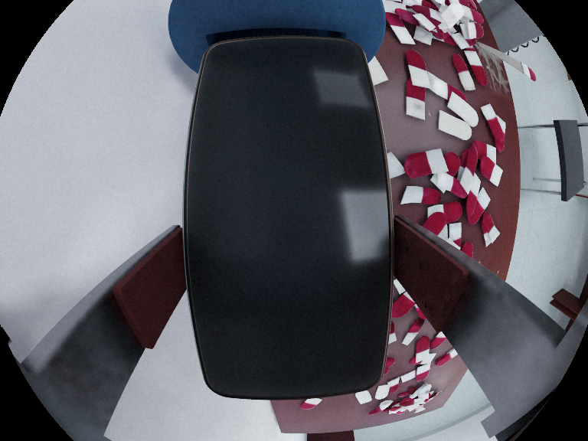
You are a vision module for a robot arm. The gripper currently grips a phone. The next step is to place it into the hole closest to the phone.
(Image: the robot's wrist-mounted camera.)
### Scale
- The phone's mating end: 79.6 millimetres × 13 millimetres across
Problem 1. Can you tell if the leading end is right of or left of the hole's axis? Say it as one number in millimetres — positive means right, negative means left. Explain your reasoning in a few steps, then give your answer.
Leading end at (283, 42), hole at (275, 37)
Gap along the axis ≈ 15.7 mm
Pushed straight in, it lands at (284, 26)
Its miss has a component of 8.2 px right
Scale that way ≈ 1.77 px/mm
Offset = 8.2 / 1.77 = 4.6 mm
Final answer: 4.6
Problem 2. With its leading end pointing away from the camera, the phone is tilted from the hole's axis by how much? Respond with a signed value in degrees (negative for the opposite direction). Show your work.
Leading end at (283, 42)
50 mm back along its center line: (285, 120)
If it were straight, that would be at (281, 119)
The difference has a component of 0.7 px farther from the camera
At about 1.2 px/mm, that's 0.7 / 1.2 = 0.6 mm
Its rear end leans asin(0.6 / 50) = 1° that way, so its leading end points closer to the camera
Final answer: -1
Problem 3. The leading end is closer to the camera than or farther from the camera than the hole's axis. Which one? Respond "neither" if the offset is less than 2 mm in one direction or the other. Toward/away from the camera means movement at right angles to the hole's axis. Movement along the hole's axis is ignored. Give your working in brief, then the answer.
Leading end at (283, 42), hole at (275, 37)
Gap along the axis ≈ 15.7 mm
Pushed straight in, it lands at (284, 26)
Its miss has a component of 11.0 px closer to the camera
Scale that way ≈ 1.26 px/mm
Offset = 11.0 / 1.26 = 8.7 mm
Final answer: Closer
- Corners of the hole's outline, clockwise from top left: (204, 35), (347, 33), (342, 50), (210, 51)
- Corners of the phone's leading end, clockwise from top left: (214, 40), (352, 38), (347, 53), (220, 56)
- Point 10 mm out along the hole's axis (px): (274, 47)
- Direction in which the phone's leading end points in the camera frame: [-0.03, -1.00, 0.04]
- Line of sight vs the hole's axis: 38°
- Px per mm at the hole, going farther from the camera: 1.2
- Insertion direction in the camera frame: [0.00, -1.00, 0.06]
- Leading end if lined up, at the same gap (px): (274, 53)
